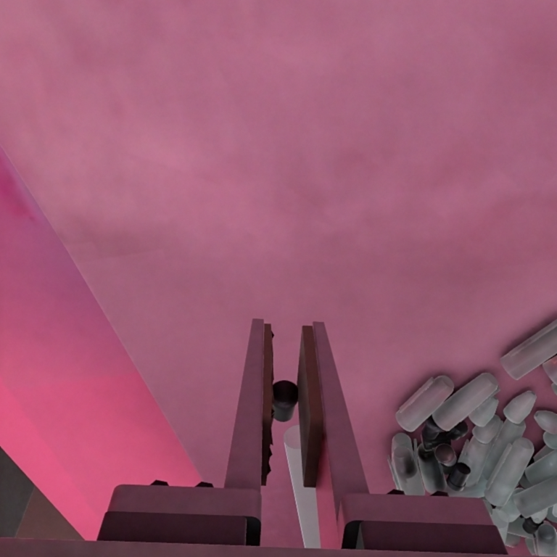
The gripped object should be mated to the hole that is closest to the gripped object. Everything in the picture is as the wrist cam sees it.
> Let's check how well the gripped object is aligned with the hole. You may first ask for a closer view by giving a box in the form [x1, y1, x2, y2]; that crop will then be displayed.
[230, 360, 330, 460]
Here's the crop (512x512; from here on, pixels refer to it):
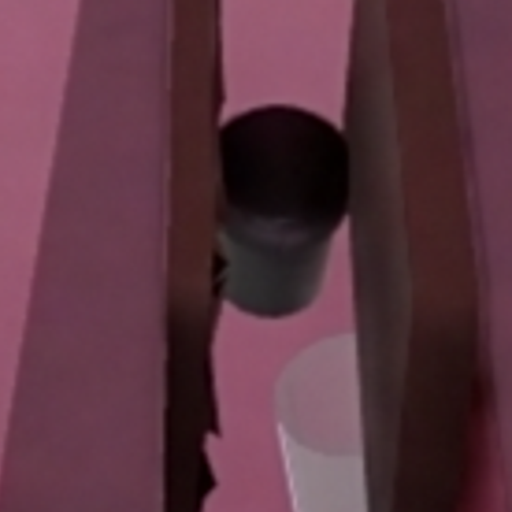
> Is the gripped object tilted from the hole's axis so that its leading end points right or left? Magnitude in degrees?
Left, 8 degrees
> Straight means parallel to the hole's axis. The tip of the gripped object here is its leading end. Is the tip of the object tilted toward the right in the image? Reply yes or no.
no
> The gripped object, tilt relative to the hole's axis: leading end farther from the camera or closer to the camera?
Farther
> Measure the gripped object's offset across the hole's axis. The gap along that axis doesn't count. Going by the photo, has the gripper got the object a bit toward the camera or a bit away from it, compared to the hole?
A bit away from the camera, 0.9 mm.
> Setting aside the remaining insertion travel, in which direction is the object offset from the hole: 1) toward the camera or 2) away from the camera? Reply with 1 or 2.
2
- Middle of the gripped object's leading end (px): [270, 266]
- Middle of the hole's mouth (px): [350, 394]
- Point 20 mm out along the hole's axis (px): [310, 166]
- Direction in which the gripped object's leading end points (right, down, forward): [-0.04, 0.68, 0.74]
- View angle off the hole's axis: 40 degrees
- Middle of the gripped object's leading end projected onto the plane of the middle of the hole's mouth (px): [294, 394]
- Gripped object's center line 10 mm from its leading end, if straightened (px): [247, 148]
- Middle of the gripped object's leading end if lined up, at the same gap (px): [328, 266]
